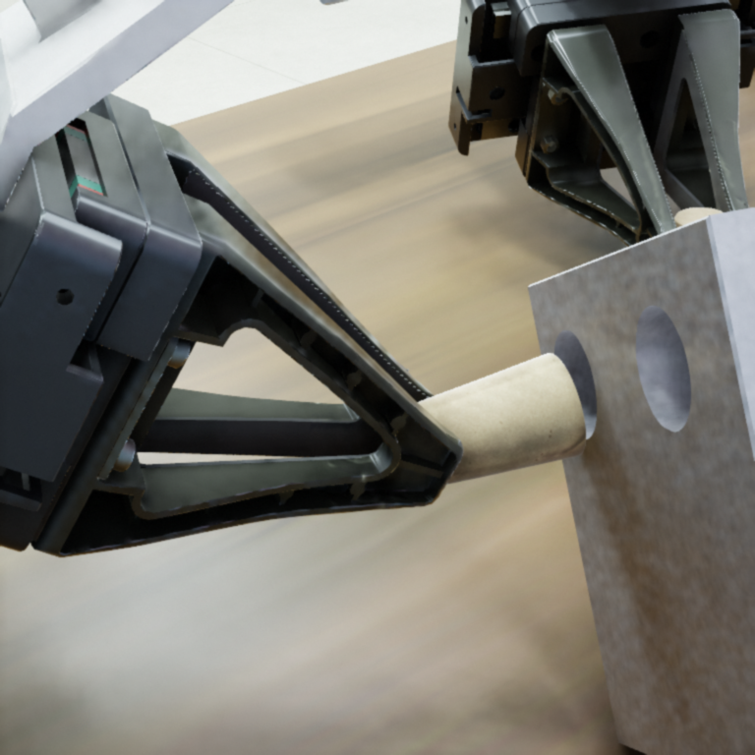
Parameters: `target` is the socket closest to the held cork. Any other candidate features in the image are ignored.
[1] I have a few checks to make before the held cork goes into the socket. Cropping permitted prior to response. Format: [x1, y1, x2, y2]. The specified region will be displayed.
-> [400, 280, 660, 540]
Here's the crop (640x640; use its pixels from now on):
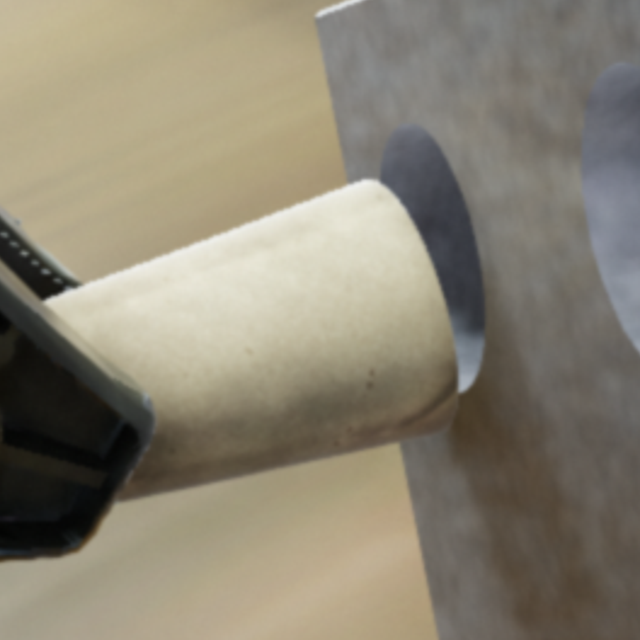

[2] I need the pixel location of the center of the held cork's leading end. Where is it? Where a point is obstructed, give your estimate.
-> (405, 305)

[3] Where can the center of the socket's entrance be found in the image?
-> (430, 257)

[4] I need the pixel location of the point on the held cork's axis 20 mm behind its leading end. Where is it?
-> (171, 374)

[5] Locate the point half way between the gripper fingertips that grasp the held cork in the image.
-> (78, 419)

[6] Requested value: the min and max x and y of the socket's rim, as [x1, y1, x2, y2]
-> [379, 122, 484, 391]

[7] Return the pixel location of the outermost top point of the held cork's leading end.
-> (368, 177)

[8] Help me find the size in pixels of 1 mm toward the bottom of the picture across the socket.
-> 12.4

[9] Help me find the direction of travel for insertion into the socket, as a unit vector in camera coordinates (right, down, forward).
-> [0.96, -0.18, 0.23]

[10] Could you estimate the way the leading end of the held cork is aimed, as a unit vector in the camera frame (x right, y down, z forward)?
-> [0.94, -0.27, 0.20]

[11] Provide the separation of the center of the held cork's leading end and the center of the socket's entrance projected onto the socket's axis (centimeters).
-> 0.35 cm

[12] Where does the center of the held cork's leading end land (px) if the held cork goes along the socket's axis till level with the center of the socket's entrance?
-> (446, 296)

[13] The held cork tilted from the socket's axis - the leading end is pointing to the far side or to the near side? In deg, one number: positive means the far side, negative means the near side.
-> -1.9

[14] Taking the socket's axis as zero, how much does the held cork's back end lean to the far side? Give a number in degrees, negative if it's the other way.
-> +1.9

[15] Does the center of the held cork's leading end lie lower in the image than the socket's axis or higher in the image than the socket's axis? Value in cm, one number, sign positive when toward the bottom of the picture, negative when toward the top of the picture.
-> +0.33

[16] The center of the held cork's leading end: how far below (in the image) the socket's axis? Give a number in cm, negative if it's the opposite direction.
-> +0.33

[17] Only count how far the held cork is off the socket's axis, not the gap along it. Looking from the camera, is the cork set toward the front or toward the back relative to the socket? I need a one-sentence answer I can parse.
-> It is set toward the front.

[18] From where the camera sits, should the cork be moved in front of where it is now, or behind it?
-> behind

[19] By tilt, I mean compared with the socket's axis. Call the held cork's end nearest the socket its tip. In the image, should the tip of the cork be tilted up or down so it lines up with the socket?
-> down
